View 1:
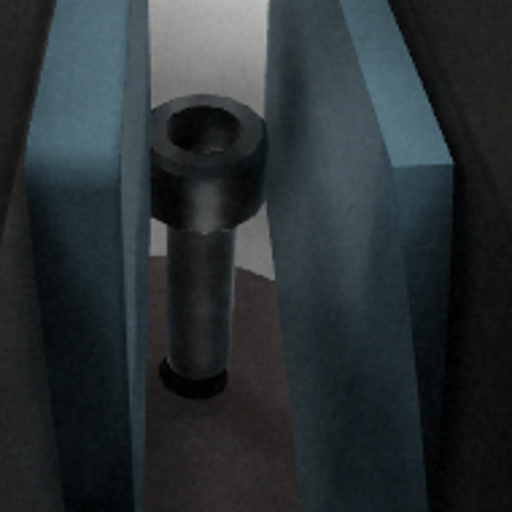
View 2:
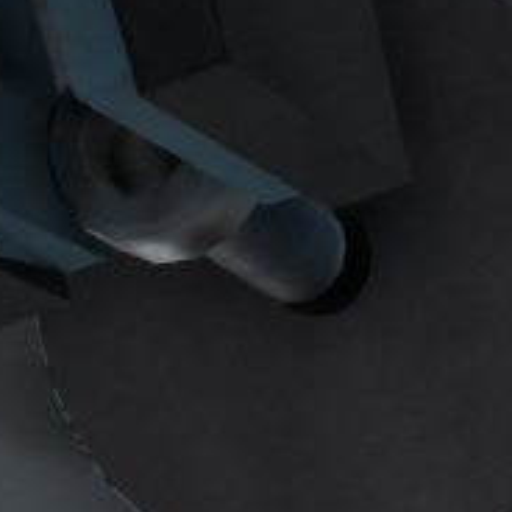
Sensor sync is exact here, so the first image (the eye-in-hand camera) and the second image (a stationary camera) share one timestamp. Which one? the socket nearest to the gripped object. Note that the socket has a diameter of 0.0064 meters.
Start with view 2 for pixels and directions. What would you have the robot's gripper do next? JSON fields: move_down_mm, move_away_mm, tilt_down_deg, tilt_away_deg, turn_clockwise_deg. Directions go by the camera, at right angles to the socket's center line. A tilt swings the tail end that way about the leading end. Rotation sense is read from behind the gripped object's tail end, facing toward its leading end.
{"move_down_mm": 0.1, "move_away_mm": -0.1, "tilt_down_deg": 10, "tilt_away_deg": 6, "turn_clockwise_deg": 0}
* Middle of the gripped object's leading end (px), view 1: [198, 358]
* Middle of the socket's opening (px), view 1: [193, 374]
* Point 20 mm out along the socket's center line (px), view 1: [237, 197]
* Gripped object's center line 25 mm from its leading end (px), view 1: [203, 139]
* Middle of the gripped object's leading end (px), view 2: [298, 253]
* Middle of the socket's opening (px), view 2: [317, 258]
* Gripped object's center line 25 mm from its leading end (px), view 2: [140, 143]
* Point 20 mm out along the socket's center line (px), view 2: [150, 238]
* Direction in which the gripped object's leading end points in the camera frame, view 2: [0.28, 0.21, 0.94]
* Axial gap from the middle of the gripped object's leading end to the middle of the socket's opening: 2.3 mm
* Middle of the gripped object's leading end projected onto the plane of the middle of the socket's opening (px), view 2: [316, 255]
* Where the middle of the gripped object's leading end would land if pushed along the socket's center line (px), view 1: [193, 376]

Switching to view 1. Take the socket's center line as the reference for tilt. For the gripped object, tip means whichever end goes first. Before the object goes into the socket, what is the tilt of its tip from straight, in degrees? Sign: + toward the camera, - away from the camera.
-8°
